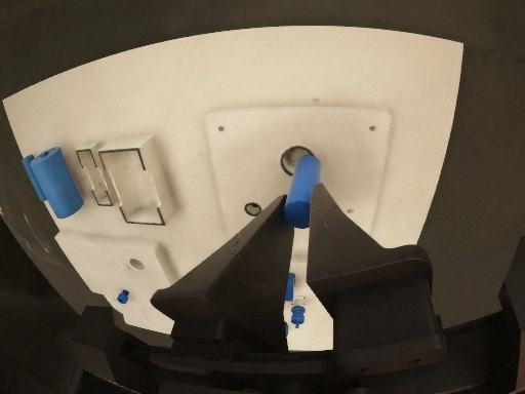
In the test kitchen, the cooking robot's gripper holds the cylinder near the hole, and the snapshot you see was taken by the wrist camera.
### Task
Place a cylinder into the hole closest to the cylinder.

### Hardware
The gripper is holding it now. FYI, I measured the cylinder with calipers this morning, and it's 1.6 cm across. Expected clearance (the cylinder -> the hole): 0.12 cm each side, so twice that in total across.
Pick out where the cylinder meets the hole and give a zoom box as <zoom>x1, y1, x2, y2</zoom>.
<zoom>260, 130, 370, 240</zoom>
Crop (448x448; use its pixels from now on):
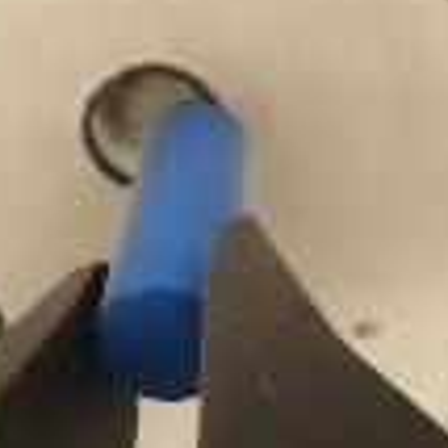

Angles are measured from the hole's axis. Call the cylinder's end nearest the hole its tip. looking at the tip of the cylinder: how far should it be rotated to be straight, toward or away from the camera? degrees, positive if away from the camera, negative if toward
-3°

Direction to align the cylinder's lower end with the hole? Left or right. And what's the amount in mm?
left, 6.3 mm

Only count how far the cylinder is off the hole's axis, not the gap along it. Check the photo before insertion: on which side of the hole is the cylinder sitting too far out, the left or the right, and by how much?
The right, 6.3 mm

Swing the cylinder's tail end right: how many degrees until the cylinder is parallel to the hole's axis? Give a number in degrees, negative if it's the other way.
5

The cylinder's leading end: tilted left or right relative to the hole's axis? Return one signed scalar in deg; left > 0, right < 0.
-5
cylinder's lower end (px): [196, 148]
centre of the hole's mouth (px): [154, 128]
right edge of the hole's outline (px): [215, 128]
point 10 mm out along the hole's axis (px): [153, 160]
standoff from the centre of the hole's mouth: 5.6 mm
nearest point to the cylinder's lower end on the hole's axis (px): [153, 146]
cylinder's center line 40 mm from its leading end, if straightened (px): [201, 313]
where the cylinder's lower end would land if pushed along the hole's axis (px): [195, 130]
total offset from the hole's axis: 6.3 mm
